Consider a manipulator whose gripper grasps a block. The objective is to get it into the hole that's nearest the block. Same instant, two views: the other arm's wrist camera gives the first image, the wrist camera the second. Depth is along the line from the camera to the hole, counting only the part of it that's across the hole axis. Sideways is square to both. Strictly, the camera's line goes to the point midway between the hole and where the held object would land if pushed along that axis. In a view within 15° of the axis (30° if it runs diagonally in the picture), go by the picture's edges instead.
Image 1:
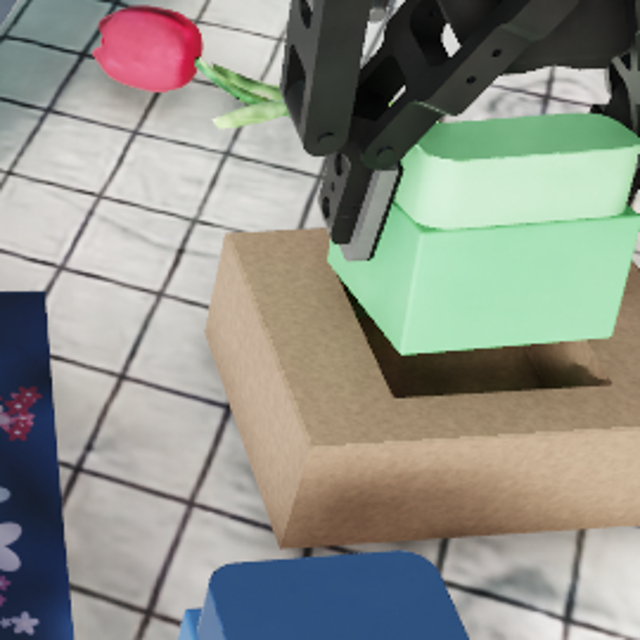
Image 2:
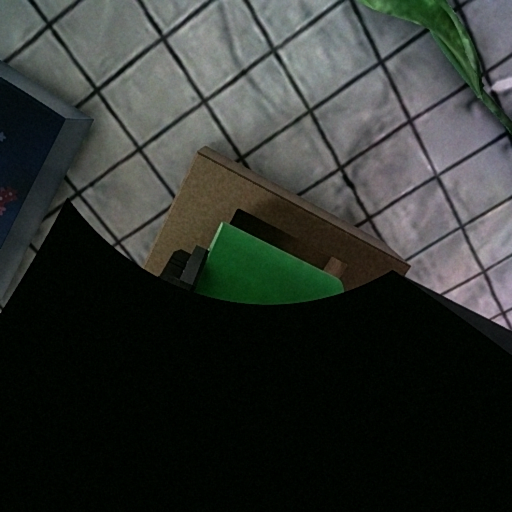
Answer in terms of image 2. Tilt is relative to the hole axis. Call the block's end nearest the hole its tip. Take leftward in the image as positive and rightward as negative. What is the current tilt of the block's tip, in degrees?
6.0°
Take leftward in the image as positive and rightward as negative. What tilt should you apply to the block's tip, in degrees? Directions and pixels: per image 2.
-6.0°
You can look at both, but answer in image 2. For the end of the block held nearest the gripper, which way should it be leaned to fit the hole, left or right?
left
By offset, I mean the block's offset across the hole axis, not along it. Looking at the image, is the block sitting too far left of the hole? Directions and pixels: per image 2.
Yes
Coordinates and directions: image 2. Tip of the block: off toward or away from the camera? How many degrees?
Away, 12.2°
